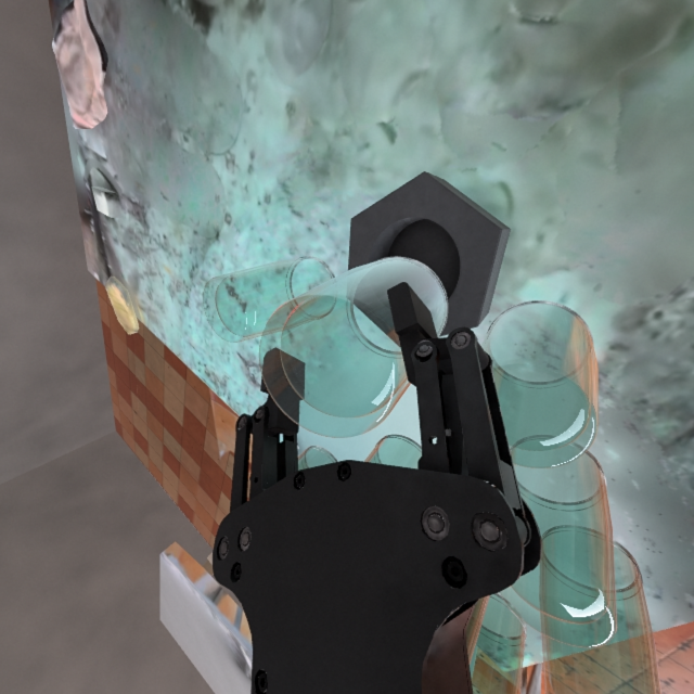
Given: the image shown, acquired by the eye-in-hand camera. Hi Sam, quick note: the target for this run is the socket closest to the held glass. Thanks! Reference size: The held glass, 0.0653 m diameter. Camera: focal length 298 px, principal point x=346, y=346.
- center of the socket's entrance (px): x=410, y=269
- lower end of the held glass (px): x=396, y=308
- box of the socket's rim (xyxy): [368, 217, 459, 316]
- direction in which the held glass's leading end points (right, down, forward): [0.37, -0.31, 0.87]
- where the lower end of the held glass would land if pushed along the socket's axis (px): x=410, y=300
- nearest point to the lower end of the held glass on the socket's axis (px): x=395, y=273
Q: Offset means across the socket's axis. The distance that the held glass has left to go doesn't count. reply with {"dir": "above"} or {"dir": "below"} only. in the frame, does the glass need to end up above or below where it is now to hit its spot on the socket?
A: {"dir": "above"}
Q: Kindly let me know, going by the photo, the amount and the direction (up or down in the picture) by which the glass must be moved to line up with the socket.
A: Up, 21 mm
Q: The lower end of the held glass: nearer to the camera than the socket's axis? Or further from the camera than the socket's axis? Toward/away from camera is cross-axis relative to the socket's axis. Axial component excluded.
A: further
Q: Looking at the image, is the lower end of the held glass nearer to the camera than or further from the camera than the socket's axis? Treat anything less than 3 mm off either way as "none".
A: further
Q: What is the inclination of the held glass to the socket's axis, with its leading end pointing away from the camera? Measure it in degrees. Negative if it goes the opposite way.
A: 11
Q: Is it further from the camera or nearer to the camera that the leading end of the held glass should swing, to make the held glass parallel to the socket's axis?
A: nearer
